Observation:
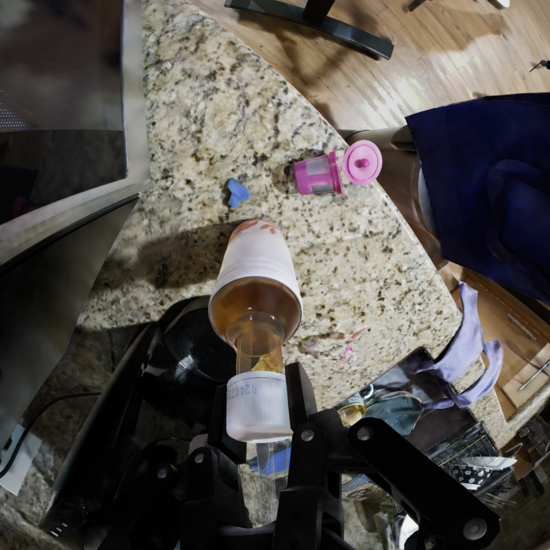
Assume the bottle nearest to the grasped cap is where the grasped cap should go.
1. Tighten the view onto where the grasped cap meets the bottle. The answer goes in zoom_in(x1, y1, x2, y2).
zoom_in(190, 310, 330, 450)
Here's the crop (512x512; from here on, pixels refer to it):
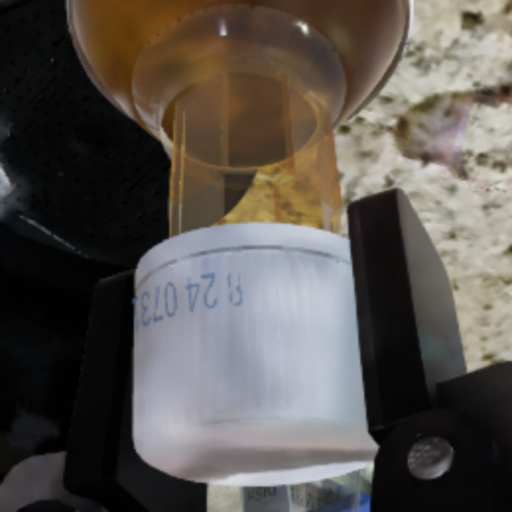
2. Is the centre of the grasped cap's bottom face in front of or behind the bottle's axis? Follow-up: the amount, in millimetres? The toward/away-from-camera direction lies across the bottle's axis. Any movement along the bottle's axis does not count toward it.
4.9 mm in front
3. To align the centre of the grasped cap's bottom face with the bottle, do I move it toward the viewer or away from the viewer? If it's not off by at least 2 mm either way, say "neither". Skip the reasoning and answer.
Away
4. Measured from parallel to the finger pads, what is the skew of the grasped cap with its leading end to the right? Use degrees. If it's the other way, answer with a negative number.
4.4
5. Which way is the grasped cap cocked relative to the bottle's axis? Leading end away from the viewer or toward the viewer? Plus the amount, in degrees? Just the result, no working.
15.4 degrees toward
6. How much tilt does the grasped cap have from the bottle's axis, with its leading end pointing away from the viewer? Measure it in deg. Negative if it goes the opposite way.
-15.4
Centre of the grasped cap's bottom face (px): (255, 278)
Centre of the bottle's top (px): (254, 229)
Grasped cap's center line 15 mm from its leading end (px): (260, 385)
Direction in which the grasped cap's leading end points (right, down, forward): [-0.07, -0.65, 0.75]
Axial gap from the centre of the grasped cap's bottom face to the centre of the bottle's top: 13.7 mm
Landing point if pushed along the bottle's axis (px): (253, 205)
